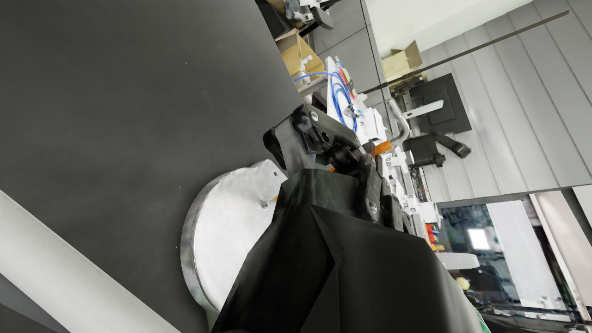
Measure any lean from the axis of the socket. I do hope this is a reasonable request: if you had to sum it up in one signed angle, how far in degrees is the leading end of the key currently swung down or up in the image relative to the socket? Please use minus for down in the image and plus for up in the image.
-12°
